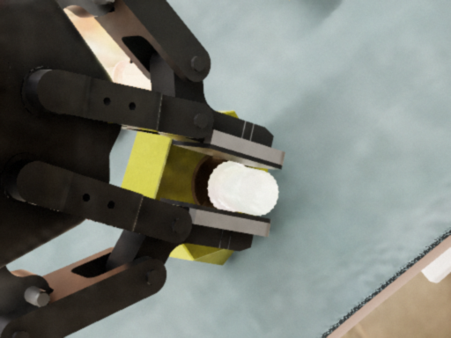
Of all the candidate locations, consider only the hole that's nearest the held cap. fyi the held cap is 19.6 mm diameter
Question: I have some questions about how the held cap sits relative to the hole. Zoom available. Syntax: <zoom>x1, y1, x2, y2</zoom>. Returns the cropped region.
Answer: <zoom>160, 100, 310, 250</zoom>
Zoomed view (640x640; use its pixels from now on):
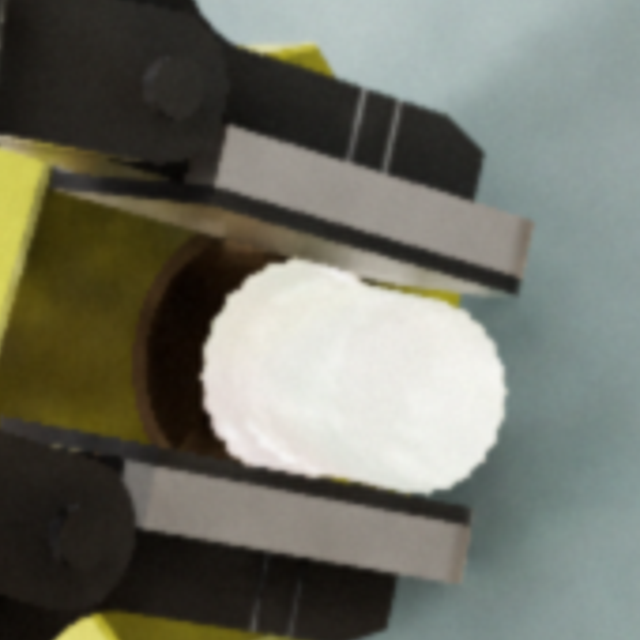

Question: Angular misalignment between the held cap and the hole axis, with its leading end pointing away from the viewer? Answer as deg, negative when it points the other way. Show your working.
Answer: If it were straight, the held cap would be seen about 44° from end-on
It's seen about 33° from end-on
Its rear end leans 44 - 33 = 11° toward the viewer, so its leading end points away from the viewer
=> 11

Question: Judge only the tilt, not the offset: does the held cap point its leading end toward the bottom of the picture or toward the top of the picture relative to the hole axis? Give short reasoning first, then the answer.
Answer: Leading end at (289, 367)
20 mm back along its center line: (414, 387)
If it were straight, that would be at (450, 378)
The difference has a component of 10.5 px toward the bottom of the picture
At about 11.69 px/mm, that's 10.5 / 11.69 = 0.9 mm
Its rear end leans asin(0.9 / 20) = 3° that way, so its leading end points toward the top of the picture
=> Up

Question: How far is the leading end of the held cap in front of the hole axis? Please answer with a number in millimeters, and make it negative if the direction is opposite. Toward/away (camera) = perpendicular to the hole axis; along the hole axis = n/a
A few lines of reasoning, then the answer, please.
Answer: Leading end at (289, 367), hole at (233, 358)
Gap along the axis ≈ 4.2 mm
Pushed straight in, it lands at (258, 365)
Its miss has a component of 25.1 px away from the viewer
Scale that way ≈ 8.08 px/mm
Offset = 25.1 / 8.08 = 3.1 mm
=> -3.1
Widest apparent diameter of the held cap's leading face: 222 px
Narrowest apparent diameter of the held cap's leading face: 182 px
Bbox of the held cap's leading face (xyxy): [196, 257, 380, 477]
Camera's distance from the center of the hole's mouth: 31.8 cm
